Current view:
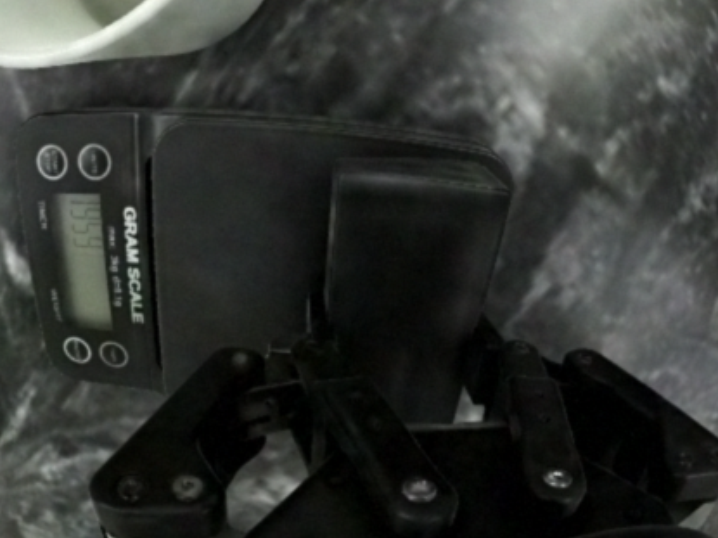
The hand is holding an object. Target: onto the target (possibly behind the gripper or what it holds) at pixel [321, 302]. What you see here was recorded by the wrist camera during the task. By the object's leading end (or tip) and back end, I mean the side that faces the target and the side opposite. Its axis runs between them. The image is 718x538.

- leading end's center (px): (386, 323)
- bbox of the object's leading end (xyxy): [311, 148, 480, 444]
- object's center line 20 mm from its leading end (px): (395, 355)
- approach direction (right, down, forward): [0.04, -0.49, 0.87]
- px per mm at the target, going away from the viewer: 2.4
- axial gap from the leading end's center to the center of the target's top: 8 mm
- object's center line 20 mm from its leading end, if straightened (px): (394, 354)
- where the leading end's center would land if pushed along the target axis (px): (384, 312)
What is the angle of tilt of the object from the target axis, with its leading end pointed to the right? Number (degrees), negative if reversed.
-1.0
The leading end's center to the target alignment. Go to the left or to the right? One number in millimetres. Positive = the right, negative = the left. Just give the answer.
-23
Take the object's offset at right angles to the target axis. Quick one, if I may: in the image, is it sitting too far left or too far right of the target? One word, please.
right
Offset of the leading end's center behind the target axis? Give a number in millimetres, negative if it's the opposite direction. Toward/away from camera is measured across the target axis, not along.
8
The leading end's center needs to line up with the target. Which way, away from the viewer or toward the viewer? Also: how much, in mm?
8 mm toward
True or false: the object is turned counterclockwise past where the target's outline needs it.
True
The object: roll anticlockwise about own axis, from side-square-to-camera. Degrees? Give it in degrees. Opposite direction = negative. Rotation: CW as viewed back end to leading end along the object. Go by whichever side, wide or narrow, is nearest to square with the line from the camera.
-20.8
